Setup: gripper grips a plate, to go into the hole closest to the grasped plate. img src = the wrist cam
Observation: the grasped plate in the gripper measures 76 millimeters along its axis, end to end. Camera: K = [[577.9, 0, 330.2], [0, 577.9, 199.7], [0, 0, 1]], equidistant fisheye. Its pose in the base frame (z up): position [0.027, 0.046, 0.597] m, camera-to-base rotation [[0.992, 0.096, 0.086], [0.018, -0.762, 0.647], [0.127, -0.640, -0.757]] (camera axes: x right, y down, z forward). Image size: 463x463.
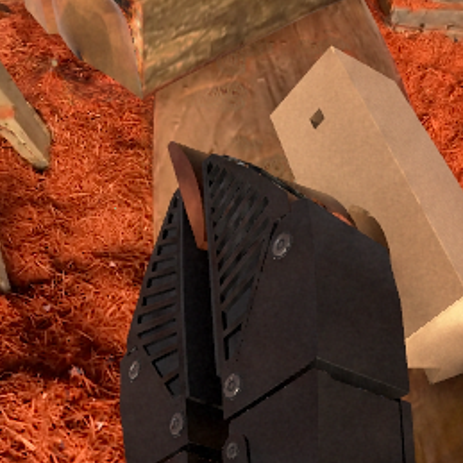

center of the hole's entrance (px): (373, 238)
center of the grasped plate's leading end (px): (350, 229)
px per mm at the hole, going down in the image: 2.6
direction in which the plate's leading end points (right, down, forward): [0.59, 0.19, 0.78]
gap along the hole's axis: 15.4 mm
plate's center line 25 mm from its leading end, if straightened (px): (298, 215)
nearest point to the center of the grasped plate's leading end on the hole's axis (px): (345, 231)
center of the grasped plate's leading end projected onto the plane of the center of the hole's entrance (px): (377, 237)
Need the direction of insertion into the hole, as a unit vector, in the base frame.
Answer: [0.77, 0.28, -0.57]
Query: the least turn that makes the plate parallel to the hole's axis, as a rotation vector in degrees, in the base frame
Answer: [-2, -7, -6]
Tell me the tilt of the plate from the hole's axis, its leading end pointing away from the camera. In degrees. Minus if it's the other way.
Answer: +9
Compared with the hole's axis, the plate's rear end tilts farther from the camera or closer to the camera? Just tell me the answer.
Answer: closer
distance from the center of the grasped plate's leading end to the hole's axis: 2.1 mm
